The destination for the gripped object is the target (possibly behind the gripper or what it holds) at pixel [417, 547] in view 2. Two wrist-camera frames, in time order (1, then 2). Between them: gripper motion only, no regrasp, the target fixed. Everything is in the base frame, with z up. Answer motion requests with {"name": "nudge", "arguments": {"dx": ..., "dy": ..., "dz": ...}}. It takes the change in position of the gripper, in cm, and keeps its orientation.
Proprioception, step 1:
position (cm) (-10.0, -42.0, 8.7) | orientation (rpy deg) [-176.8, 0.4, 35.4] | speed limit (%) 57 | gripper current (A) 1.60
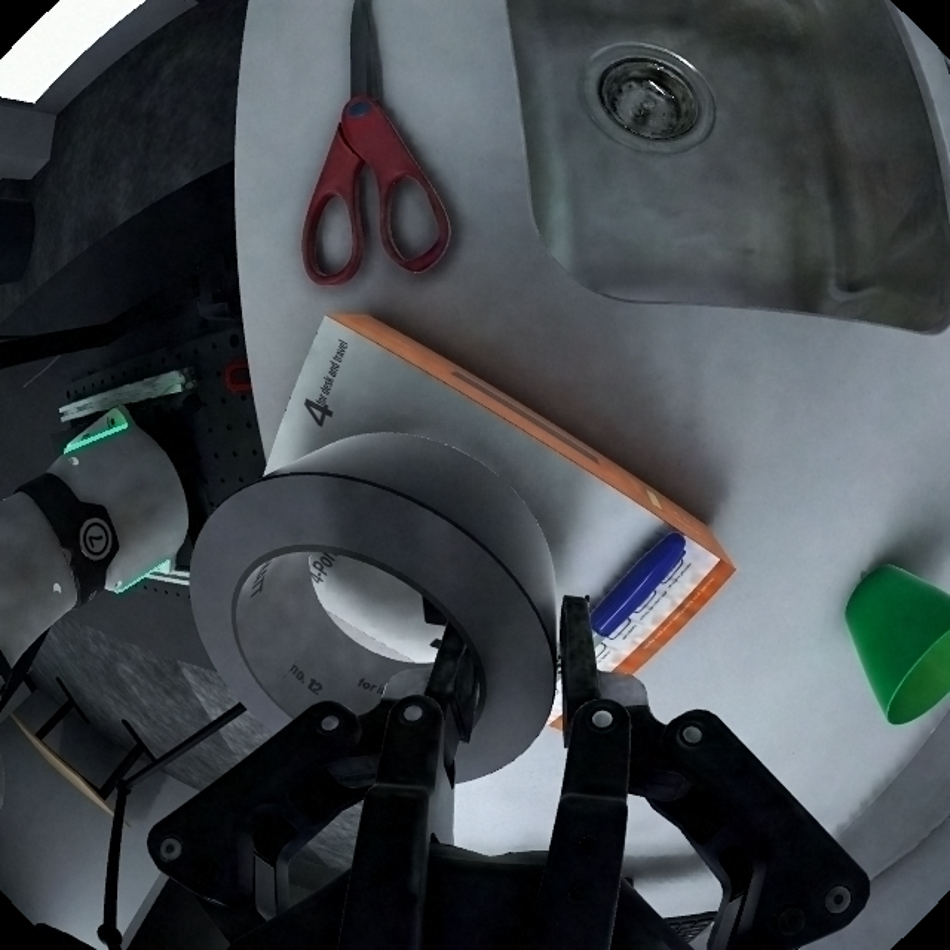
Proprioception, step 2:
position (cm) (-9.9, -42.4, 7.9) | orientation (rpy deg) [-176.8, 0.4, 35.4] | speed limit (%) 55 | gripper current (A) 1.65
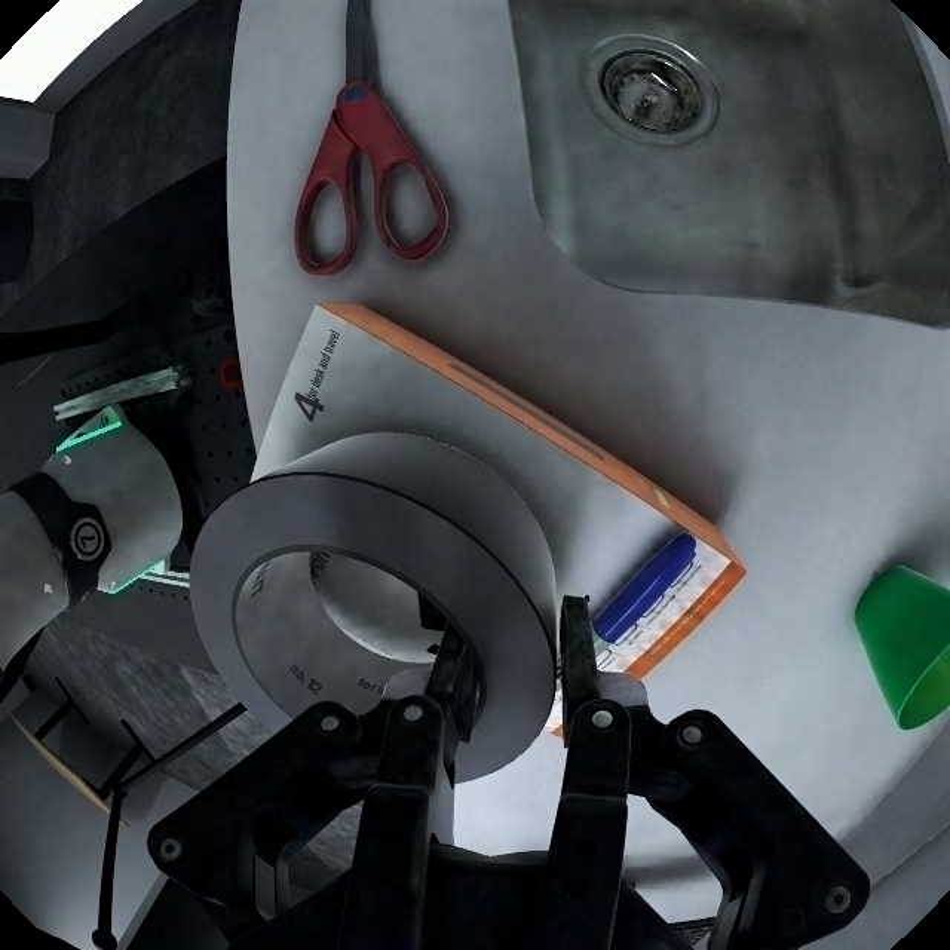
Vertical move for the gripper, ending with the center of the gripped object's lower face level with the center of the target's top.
{"name": "nudge", "arguments": {"dx": 0.0, "dy": 0.0, "dz": -1.2}}
